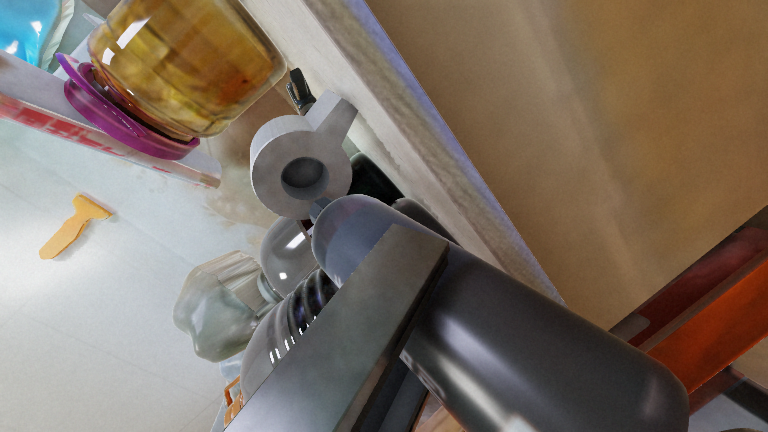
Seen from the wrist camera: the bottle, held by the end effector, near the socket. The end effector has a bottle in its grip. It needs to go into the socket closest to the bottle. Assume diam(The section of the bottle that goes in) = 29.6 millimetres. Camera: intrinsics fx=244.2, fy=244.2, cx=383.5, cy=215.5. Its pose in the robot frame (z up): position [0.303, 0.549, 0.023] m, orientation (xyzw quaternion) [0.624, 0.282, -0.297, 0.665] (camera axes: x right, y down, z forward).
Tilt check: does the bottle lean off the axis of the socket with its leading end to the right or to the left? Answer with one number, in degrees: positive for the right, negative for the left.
-16
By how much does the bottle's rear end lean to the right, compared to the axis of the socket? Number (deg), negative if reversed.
16
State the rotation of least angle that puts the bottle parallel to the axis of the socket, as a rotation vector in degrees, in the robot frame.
[11, -10, 7]
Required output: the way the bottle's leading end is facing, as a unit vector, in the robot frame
[-0.73, -0.63, 0.25]
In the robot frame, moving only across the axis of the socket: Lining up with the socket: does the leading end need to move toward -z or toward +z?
-z
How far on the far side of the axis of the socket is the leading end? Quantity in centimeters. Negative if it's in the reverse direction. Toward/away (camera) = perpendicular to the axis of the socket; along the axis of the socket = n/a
1.6
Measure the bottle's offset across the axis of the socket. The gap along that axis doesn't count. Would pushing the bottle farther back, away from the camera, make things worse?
Yes
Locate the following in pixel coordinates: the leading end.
(323, 210)
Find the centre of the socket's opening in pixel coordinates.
(306, 179)
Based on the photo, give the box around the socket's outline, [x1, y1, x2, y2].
[280, 156, 329, 200]
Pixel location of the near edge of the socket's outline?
(296, 158)
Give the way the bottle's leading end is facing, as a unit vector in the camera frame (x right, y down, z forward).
[-0.65, -0.41, 0.64]
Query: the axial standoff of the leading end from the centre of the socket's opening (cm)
1.9 cm
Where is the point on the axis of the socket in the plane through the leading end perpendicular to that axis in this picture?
(311, 192)
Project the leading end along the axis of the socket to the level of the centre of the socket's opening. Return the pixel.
(316, 197)
